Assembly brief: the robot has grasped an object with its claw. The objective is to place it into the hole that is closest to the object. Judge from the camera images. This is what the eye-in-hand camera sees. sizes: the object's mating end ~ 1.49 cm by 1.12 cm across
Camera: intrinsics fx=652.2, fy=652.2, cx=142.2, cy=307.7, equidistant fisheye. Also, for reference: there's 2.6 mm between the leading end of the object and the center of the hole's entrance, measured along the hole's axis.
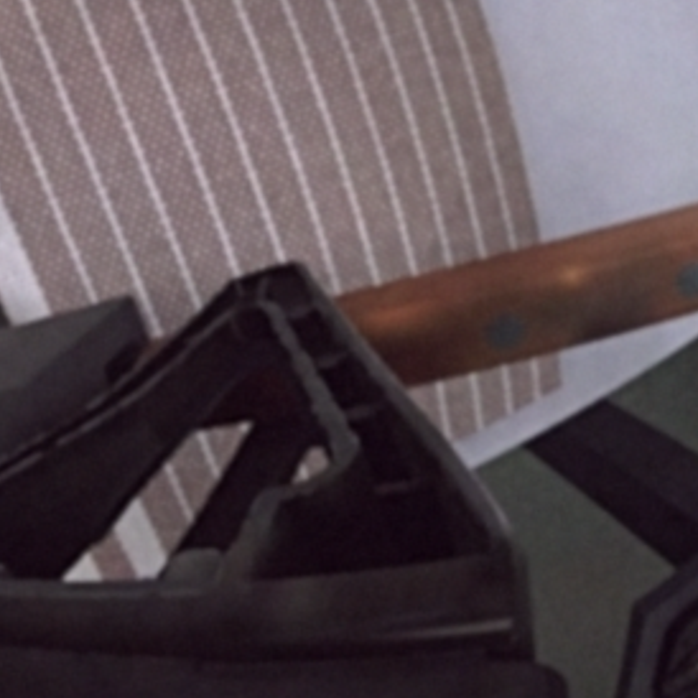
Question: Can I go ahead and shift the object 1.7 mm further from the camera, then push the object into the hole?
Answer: No. That move goes the wrong way. Roll the object 12° clockwise, as seen from its back end. Shift the object 1.7 mm nearer to the camera. Then push it straight in.
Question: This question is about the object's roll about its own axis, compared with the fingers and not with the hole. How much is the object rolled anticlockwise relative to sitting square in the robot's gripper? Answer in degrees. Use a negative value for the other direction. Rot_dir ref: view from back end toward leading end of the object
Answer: -2
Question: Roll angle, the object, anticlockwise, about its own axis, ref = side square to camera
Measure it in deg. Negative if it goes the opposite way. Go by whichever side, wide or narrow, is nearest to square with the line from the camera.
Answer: +35
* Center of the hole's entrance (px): (137, 392)
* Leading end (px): (155, 388)
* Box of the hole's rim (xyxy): [101, 335, 169, 450]
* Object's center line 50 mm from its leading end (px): (445, 328)
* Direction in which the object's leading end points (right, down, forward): [-0.81, 0.22, 0.54]
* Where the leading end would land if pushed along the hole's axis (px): (142, 390)
